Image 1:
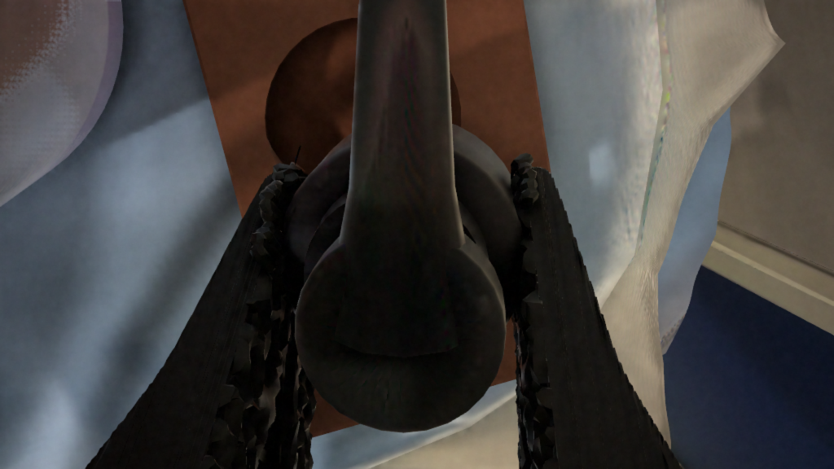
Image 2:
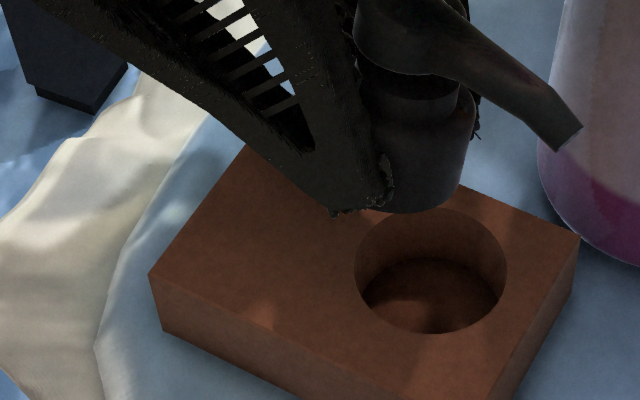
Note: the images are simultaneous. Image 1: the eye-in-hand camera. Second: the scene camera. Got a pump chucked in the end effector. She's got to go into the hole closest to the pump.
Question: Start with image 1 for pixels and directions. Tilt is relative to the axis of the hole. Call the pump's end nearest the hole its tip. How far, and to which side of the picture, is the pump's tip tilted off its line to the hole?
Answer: 16° to the right
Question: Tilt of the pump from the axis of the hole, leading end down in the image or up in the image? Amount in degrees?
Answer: down, 1 degree
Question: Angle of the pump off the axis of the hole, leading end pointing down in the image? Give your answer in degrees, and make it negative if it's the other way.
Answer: +1
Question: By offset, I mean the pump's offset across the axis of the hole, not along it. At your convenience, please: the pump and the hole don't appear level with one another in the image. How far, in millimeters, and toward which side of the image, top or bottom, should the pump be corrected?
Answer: Toward the top, 10.7 mm
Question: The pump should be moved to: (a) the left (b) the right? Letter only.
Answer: a
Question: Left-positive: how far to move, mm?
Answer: 1.8 mm
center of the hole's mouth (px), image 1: (365, 120)
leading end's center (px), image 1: (413, 227)
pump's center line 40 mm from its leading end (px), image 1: (379, 329)
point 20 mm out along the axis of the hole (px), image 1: (385, 138)
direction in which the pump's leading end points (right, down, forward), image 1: [0.07, -0.25, 0.97]
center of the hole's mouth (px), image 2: (430, 268)
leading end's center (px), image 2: (385, 163)
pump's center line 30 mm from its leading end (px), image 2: (413, 45)
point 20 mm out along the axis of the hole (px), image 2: (431, 216)
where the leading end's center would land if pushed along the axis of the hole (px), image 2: (387, 247)
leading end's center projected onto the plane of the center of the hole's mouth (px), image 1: (376, 182)
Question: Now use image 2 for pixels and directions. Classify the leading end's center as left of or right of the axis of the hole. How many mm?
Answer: left, 9.4 mm
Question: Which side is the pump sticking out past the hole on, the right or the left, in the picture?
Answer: left
